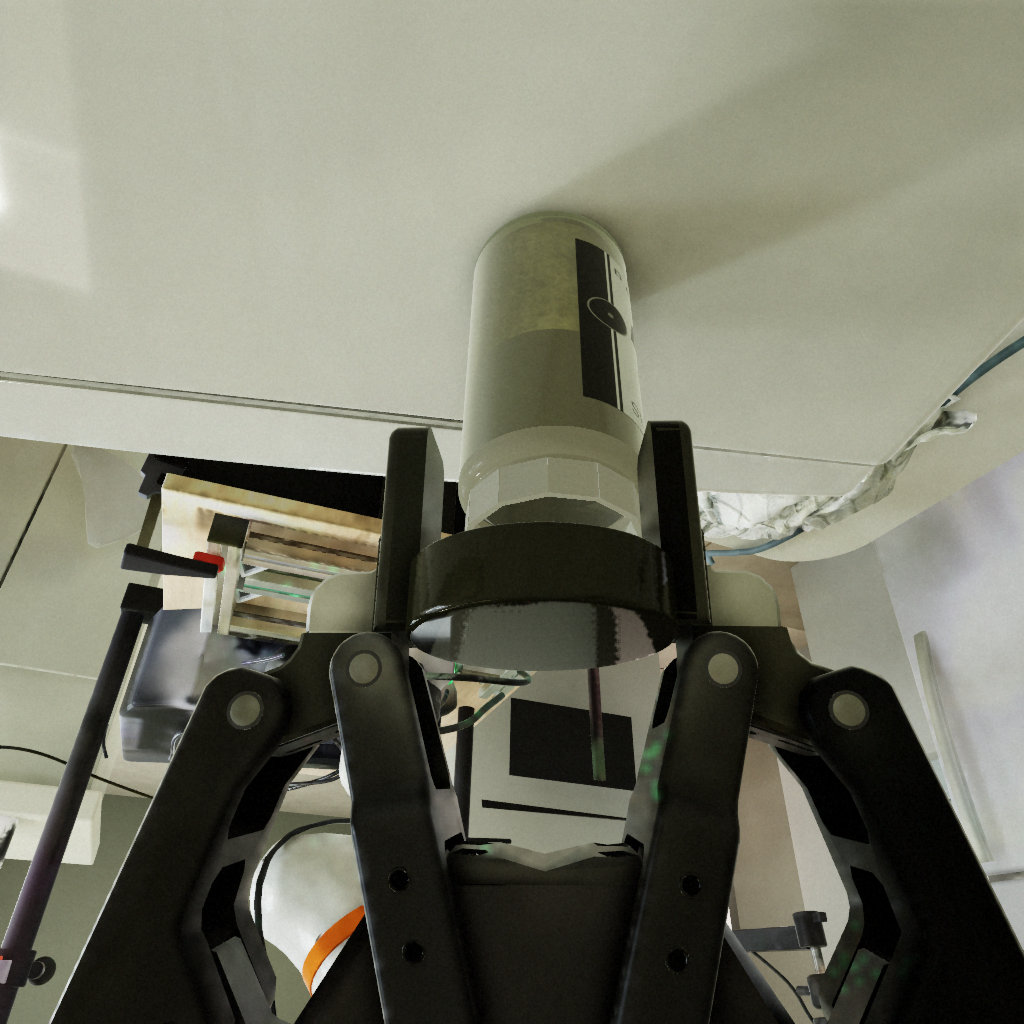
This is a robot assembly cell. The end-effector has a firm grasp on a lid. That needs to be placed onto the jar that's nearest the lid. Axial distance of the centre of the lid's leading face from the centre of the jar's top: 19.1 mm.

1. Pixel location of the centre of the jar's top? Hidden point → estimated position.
[554, 545]
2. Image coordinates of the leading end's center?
[540, 574]
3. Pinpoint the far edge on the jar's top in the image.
[554, 588]
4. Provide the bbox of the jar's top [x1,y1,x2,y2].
[464, 493, 645, 588]
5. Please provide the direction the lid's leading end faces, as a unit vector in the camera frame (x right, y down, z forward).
[0.00, -0.90, 0.43]
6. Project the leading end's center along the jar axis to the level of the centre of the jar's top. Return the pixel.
[540, 485]
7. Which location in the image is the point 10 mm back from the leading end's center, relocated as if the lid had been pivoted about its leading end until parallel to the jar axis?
[540, 628]
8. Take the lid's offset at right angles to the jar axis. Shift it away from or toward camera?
Away
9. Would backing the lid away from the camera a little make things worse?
No
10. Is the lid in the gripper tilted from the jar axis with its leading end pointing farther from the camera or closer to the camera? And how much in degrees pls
9° closer
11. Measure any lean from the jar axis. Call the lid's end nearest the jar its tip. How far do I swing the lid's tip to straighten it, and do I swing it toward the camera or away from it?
9°, away from the camera
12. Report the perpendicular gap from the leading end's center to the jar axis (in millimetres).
21.9
